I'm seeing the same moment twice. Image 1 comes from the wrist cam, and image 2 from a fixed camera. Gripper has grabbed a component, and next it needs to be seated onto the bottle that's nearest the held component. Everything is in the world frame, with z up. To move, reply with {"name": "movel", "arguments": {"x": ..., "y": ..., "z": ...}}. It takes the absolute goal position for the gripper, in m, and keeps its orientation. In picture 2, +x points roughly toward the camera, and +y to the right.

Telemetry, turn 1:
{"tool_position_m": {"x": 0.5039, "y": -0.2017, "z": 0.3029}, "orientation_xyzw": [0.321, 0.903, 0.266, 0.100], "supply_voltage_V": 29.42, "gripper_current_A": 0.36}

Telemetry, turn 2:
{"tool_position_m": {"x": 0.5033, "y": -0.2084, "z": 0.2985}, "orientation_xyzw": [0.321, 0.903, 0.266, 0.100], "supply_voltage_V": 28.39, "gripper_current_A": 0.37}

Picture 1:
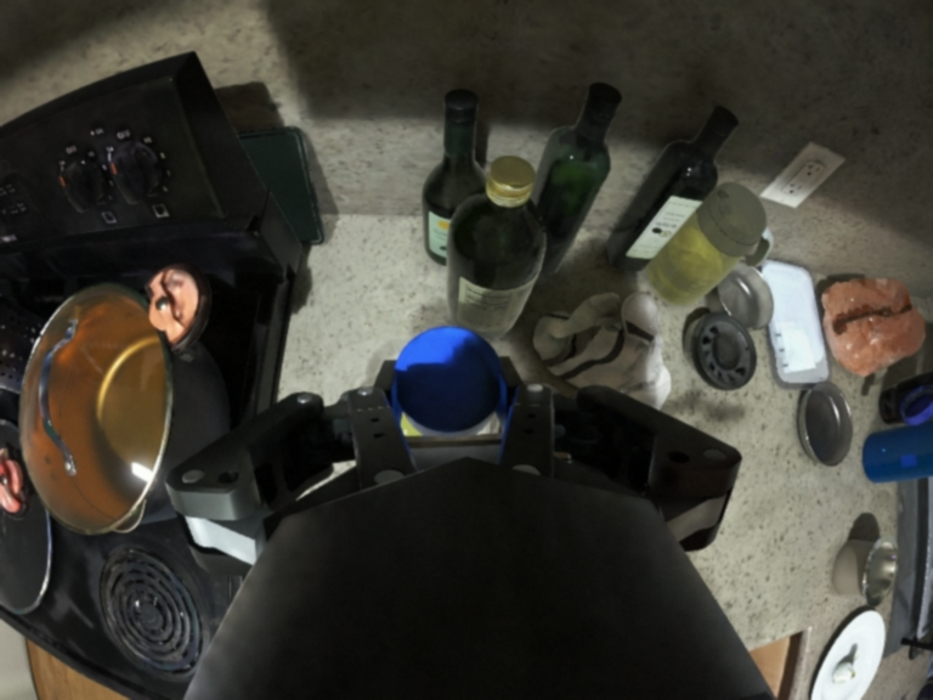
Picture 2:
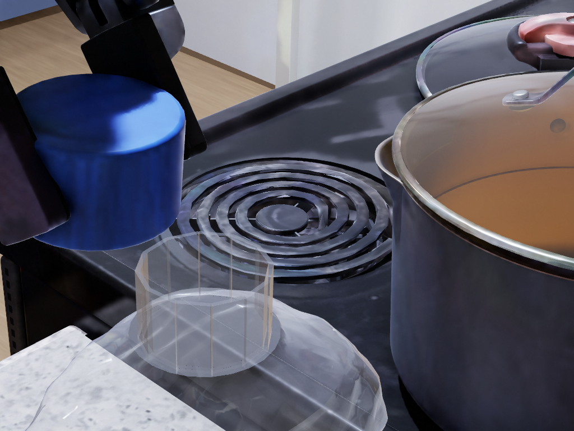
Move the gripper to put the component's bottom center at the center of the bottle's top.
{"name": "movel", "arguments": {"x": 0.4956, "y": -0.1819, "z": 0.2763}}

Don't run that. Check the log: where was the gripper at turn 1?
{"x": 0.5039, "y": -0.2017, "z": 0.3029}

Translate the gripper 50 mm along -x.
{"name": "movel", "arguments": {"x": 0.4533, "y": -0.2084, "z": 0.2985}}
